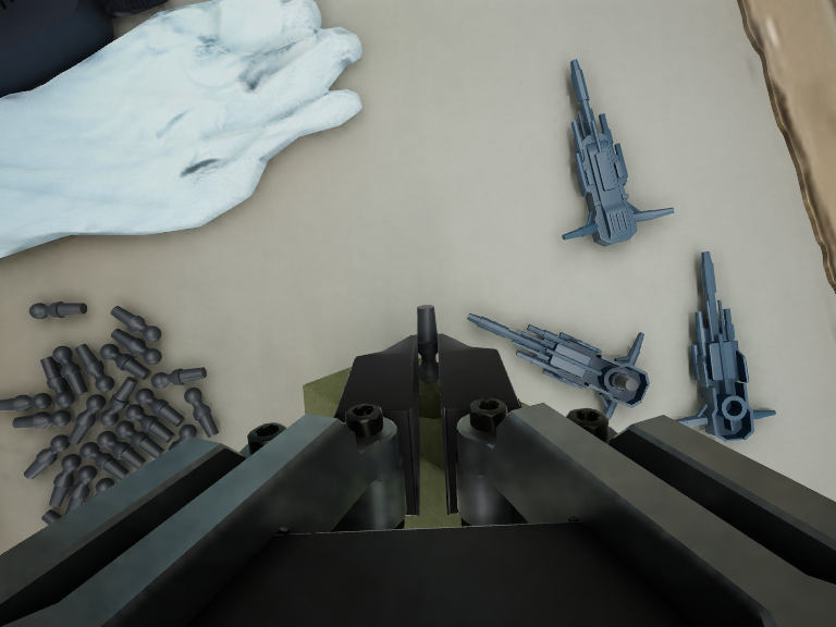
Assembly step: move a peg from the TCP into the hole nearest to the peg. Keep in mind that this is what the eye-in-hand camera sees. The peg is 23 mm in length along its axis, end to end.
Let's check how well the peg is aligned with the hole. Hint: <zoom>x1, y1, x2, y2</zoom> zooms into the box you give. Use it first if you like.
<zoom>340, 250, 550, 460</zoom>
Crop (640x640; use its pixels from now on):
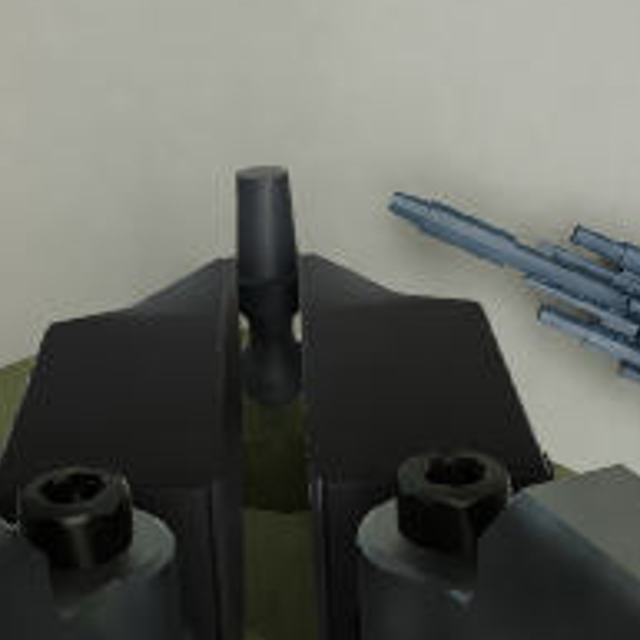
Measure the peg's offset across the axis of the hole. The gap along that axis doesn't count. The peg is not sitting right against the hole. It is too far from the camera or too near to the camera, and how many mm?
Too far from the camera, by 9.8 mm.
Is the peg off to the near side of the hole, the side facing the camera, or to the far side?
far
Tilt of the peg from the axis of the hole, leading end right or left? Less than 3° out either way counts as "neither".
right
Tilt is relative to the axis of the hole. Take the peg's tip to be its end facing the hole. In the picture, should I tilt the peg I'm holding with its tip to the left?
Yes
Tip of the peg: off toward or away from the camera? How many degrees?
Toward, 4°
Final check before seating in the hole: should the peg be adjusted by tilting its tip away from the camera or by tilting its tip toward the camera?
It should be adjusted by tilting its tip 4° away from the camera.
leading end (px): (276, 405)
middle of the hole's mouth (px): (285, 473)
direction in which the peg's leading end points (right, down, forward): [0.06, 0.96, 0.27]
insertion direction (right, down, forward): [0.00, 0.94, 0.33]
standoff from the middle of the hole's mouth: 1.6 mm
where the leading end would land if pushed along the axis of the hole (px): (275, 420)
